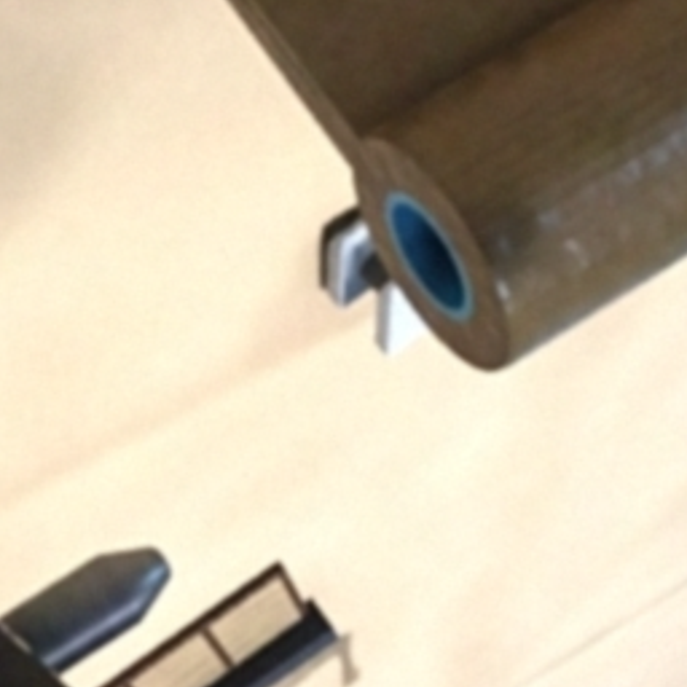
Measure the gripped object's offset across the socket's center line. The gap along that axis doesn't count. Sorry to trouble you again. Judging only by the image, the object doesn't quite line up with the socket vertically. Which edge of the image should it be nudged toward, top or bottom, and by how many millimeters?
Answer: Top, 9.2 mm

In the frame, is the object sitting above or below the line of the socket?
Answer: Below

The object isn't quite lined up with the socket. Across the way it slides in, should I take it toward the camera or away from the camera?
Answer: away
